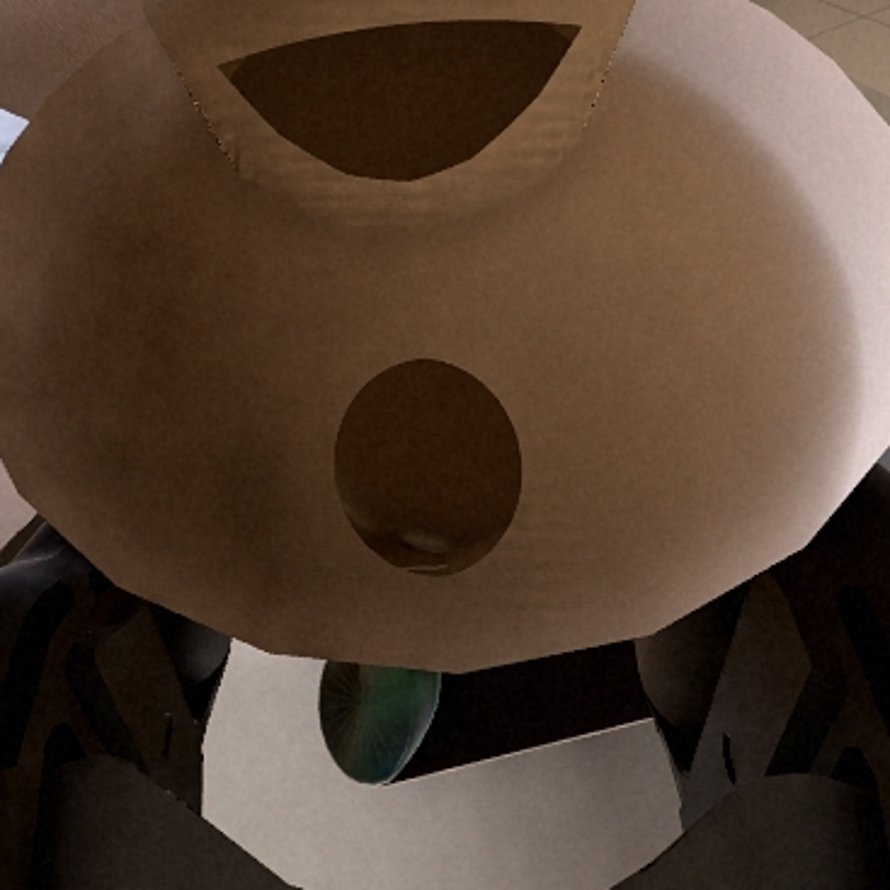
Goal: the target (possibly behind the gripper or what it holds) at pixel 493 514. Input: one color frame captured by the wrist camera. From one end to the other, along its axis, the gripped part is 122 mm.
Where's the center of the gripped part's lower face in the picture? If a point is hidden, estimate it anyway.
(423, 423)
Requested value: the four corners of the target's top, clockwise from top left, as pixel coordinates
(316, 426), (585, 324), (820, 677), (355, 795)
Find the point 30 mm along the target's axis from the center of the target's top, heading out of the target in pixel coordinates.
(481, 504)
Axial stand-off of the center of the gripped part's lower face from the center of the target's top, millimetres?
Can't tell exactly when looking along the axis: roughly 76 to 97 mm. A look from the side would help.
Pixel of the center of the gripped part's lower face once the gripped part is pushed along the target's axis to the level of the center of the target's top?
(470, 475)
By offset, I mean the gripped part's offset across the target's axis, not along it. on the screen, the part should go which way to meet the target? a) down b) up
a
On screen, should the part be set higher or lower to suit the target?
lower
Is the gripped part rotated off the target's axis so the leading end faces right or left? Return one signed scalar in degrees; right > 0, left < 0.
-14
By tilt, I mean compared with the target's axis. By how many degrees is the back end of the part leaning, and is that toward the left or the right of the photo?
14°, toward the right.
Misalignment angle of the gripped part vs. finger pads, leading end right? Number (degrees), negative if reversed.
0
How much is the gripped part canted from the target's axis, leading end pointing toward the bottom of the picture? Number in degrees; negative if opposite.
-6
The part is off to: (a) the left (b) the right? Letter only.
a
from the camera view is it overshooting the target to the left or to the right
to the left
